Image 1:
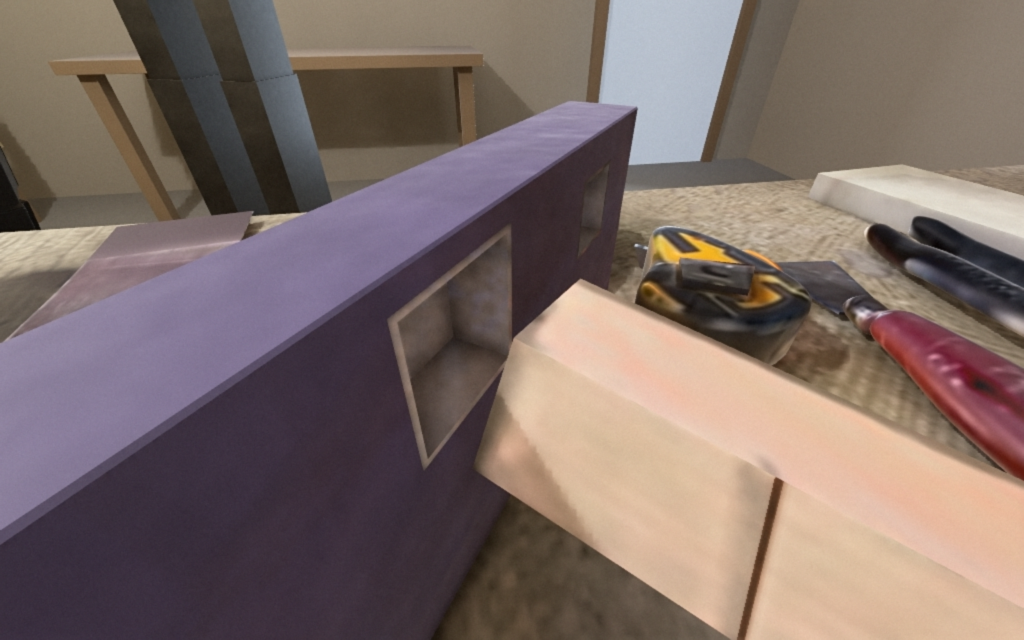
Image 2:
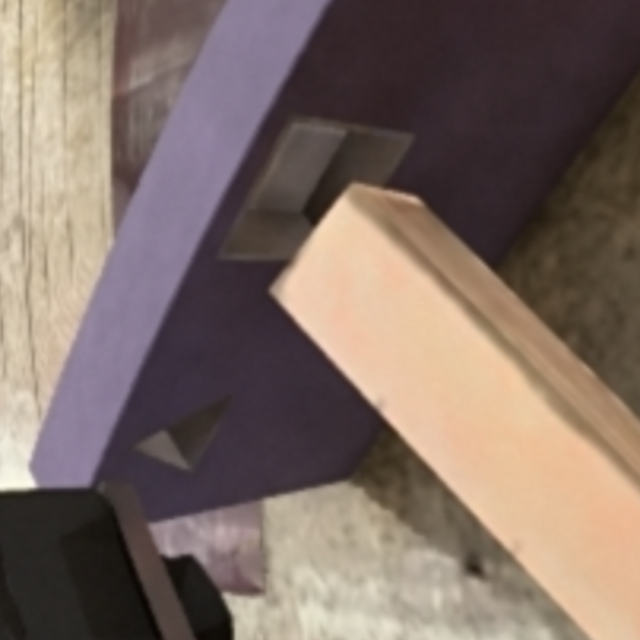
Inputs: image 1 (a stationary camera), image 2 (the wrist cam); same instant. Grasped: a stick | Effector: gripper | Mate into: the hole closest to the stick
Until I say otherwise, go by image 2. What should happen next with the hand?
Tilt the stick's rear end 3 degrees left and 10 degrees closer to the camera, pivoting on its leading end. Twist it 11 degrees counterclockwise, as seen from its rear end. Then push it straight in.
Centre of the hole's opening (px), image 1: [468, 343]
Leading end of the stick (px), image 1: [529, 368]
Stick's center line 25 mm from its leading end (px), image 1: [672, 446]
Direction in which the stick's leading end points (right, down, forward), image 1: [-0.85, -0.44, 0.28]
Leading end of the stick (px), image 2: [345, 241]
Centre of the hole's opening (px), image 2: [317, 194]
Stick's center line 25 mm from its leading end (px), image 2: [430, 329]
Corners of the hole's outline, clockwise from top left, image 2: [293, 122], [407, 140], [336, 255], [223, 253]
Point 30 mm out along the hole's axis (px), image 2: [400, 292]
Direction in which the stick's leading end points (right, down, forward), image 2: [-0.68, -0.72, 0.16]
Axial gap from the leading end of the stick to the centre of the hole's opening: 13.2 mm
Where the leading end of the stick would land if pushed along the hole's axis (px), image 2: [310, 200]
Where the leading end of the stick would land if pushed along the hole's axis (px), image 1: [463, 344]
